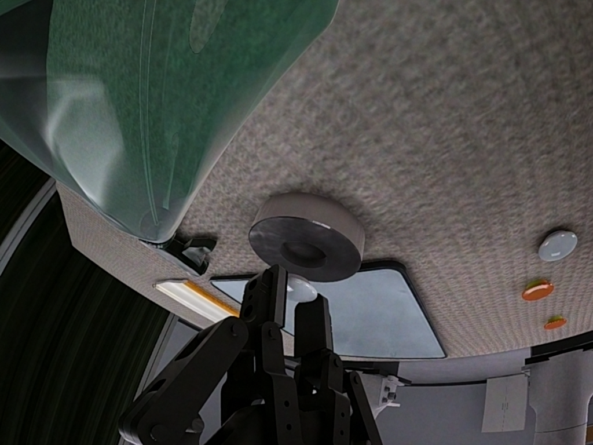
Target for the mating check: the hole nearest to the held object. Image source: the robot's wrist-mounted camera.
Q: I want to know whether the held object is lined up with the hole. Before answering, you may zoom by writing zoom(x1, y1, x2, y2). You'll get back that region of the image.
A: zoom(250, 220, 360, 330)
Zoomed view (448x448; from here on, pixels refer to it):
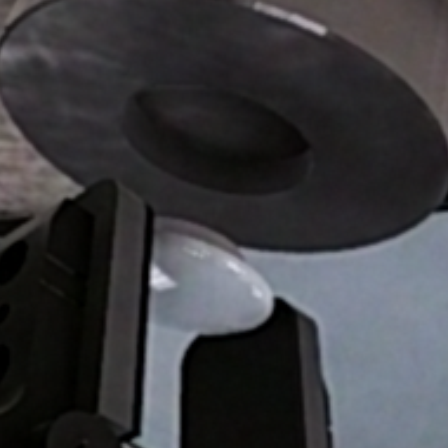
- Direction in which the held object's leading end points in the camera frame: [0.25, -0.75, 0.61]
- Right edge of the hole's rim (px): (310, 172)
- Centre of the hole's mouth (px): (214, 143)
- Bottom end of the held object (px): (181, 250)
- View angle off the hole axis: 60.4°
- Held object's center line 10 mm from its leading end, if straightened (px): (162, 311)
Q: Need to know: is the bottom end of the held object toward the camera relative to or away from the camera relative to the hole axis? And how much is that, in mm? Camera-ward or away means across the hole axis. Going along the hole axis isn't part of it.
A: Away, 3.2 mm
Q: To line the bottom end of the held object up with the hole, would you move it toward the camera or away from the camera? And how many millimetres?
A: Toward, 3.2 mm
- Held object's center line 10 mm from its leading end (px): (163, 311)
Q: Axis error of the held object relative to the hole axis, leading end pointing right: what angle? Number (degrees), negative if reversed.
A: -0.5
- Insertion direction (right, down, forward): [0.27, -0.76, 0.59]
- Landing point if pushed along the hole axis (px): (211, 153)
